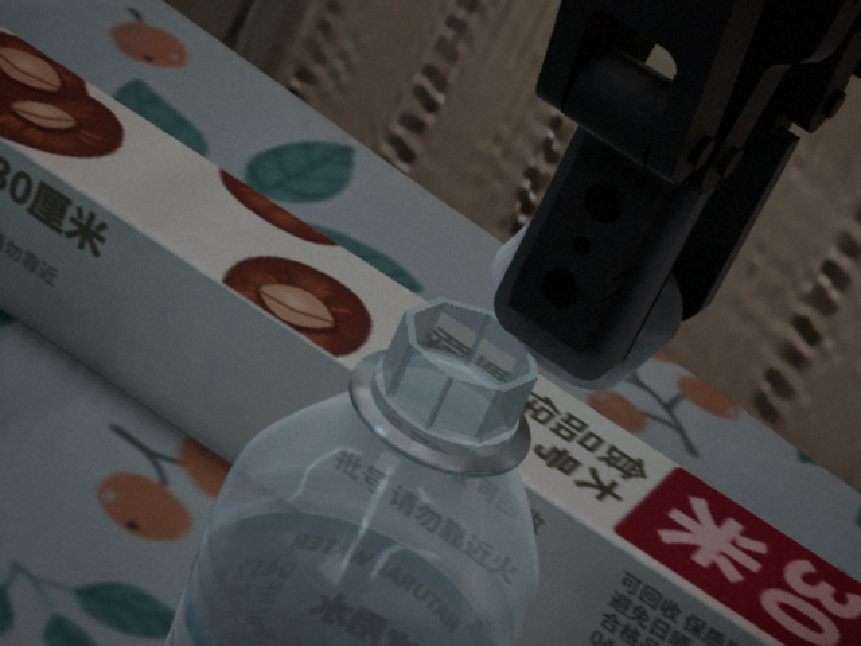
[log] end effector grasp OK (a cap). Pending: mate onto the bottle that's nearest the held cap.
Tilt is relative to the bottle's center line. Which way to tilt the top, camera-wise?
Away from the camera.
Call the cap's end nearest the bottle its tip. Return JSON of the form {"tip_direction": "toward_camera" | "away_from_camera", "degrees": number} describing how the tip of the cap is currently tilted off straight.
{"tip_direction": "away_from_camera", "degrees": 5}
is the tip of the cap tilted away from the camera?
yes
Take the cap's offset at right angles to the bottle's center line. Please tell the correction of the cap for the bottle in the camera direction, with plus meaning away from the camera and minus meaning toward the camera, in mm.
-4.3 mm
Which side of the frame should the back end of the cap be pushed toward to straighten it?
Left
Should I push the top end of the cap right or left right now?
Left
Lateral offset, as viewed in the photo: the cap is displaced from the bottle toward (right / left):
Right
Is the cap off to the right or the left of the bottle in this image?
The right
